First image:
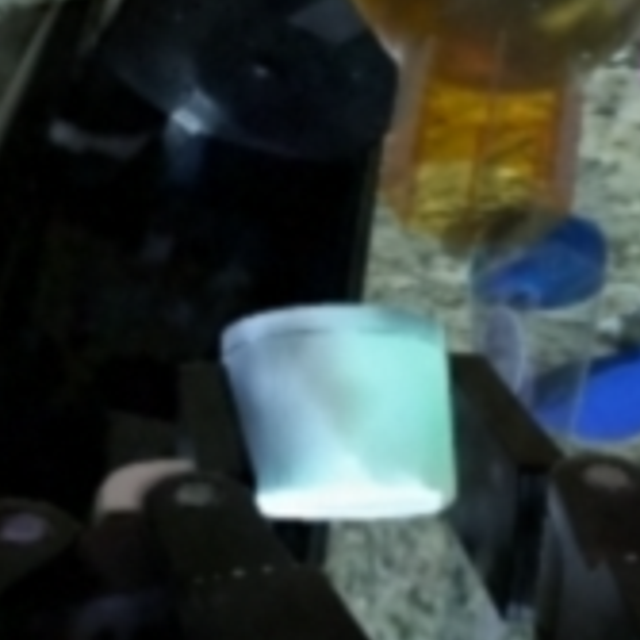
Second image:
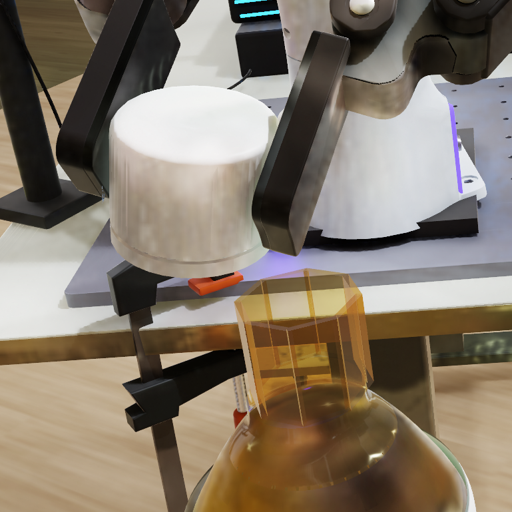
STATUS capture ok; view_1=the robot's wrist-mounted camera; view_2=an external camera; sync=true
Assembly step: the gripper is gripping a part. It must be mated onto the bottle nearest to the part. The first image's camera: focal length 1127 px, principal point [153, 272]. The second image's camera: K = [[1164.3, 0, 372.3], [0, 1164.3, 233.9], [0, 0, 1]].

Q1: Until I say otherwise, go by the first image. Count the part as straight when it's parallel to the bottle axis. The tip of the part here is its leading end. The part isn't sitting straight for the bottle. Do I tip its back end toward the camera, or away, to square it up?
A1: Toward

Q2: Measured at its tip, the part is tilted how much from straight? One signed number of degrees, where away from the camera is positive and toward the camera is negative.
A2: -7°

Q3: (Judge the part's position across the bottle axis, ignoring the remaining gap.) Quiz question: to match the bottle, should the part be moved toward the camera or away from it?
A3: Toward it

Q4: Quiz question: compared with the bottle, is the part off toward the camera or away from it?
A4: Away from it

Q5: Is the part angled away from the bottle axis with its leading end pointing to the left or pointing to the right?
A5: left

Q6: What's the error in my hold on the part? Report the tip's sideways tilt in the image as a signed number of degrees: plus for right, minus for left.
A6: -12°
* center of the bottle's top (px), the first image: [472, 204]
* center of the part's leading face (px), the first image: [331, 335]
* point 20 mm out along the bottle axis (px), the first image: [452, 330]
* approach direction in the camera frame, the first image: [0.25, -0.88, 0.40]
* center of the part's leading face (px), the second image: [193, 231]
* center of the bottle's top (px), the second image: [297, 298]
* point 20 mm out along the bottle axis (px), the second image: [283, 210]
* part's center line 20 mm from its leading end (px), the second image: [193, 141]
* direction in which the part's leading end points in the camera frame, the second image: [-0.09, 0.83, 0.56]
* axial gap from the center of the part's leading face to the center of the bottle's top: 20.3 mm
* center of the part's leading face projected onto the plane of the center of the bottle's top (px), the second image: [211, 322]
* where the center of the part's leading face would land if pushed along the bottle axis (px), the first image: [356, 214]

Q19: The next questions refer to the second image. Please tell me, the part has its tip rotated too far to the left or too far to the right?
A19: Too far to the left.
